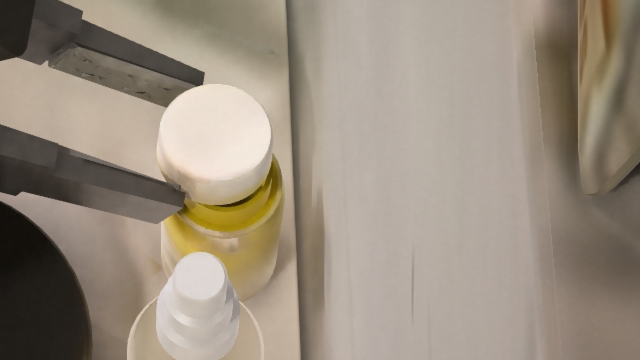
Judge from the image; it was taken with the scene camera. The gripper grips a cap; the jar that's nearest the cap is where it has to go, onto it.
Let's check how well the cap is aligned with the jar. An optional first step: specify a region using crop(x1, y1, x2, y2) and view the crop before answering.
crop(110, 60, 320, 270)
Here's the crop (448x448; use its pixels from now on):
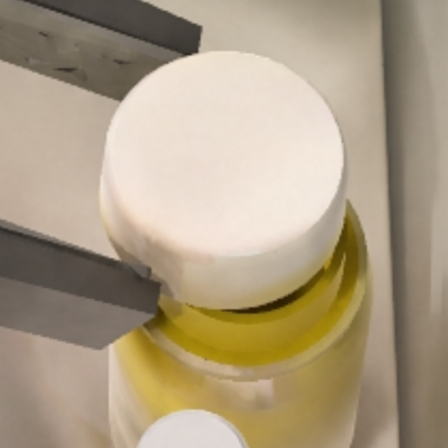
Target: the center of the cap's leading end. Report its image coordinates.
[222, 204]
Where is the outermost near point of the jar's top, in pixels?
[239, 324]
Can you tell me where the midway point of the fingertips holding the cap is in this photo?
[144, 185]
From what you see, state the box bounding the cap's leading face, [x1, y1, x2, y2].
[98, 95, 344, 314]
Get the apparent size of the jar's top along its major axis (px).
201 px
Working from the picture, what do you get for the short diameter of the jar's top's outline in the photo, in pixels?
186 px
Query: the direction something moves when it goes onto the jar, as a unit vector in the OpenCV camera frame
[-0.06, 0.36, 0.93]
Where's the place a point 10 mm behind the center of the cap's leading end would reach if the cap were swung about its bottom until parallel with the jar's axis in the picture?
[224, 175]
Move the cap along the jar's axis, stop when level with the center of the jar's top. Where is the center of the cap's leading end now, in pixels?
[221, 218]
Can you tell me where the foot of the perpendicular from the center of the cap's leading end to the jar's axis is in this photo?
[248, 214]
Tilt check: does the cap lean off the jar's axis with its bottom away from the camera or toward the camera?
toward
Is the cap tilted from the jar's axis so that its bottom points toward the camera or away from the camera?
toward
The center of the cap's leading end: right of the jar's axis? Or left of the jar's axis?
left
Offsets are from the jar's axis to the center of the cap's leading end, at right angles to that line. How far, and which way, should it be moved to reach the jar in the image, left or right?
3.4 mm right
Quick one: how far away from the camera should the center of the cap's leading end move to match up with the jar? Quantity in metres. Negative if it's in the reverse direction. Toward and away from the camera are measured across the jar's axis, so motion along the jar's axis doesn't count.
-0.0012
